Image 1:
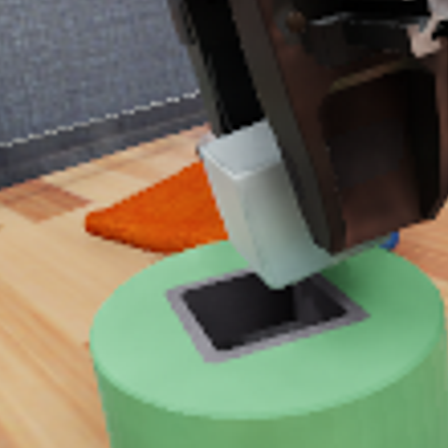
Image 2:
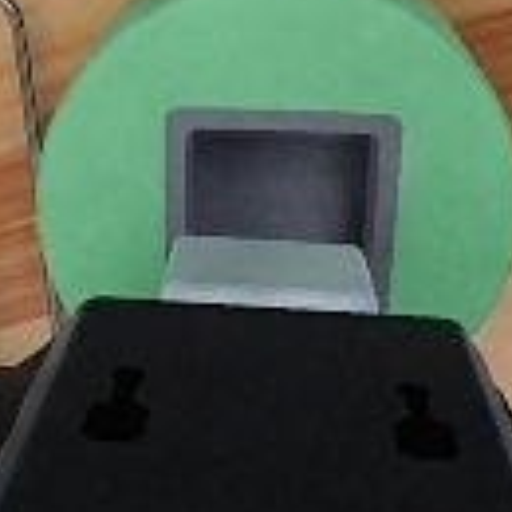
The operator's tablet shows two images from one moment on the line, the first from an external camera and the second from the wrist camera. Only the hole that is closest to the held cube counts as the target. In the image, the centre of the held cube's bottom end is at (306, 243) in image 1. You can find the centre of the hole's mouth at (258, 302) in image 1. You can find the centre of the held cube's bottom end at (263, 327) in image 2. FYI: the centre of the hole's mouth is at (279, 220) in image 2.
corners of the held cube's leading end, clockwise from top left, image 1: (229, 244), (333, 200), (396, 241), (273, 295)
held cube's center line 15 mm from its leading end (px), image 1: (285, 175)
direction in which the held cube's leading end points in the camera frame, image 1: [0.33, 0.92, 0.23]
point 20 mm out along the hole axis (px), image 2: (280, 284)
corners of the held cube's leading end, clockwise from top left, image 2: (174, 232), (363, 243), (347, 417), (167, 406)
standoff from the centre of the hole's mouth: 10.6 mm
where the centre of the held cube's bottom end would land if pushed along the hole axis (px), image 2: (263, 291)
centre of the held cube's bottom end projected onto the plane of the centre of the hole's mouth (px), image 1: (313, 292)
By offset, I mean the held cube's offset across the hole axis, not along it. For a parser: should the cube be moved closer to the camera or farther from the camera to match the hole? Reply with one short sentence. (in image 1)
It should be moved closer to the camera.
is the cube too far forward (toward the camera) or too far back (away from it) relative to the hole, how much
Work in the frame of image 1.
too far back, 2.1 mm
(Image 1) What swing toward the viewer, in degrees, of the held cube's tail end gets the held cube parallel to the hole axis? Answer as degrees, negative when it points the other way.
-3.7
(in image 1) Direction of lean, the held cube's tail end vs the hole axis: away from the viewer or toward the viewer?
toward
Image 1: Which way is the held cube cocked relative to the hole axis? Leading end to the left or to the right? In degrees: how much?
9.2° right
